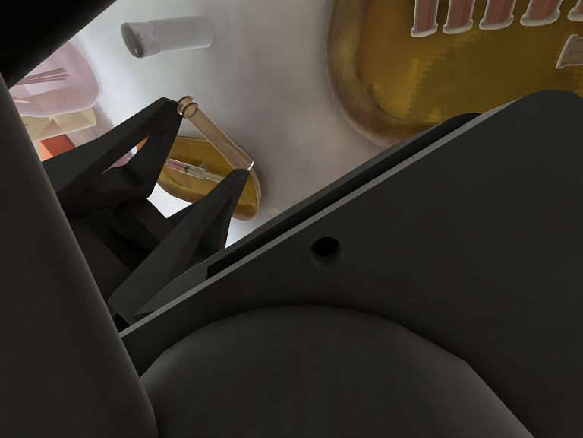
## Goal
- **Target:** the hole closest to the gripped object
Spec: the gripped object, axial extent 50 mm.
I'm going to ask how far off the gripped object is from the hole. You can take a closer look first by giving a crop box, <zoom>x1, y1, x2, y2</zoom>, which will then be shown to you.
<zoom>220, 150, 320, 250</zoom>
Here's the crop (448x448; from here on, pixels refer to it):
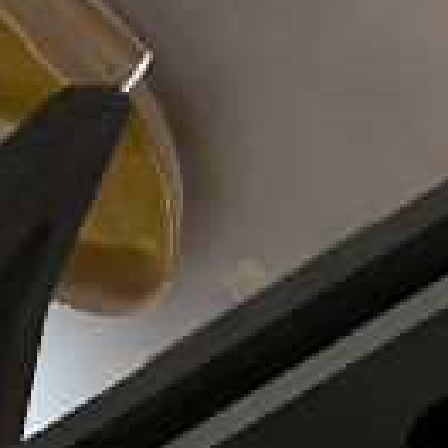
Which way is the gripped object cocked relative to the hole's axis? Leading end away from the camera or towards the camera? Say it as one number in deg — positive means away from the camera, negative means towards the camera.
-4
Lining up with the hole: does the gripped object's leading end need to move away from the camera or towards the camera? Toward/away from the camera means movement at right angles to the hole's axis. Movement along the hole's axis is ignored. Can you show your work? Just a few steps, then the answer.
Leading end at [235, 264], hole at [118, 81]
Gap along the axis ≈ 22.0 mm
Pushed straight in, it lands at [95, 136]
Its miss has a component of 20.0 px away from the camera
Scale that way ≈ 2.11 px/mm
Offset = 20.0 / 2.11 = 9.5 mm
Final answer: towards
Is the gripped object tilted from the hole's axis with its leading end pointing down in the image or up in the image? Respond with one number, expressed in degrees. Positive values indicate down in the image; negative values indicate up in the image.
-16
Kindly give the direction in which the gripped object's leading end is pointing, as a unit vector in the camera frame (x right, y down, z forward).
[-0.52, -0.85, -0.09]
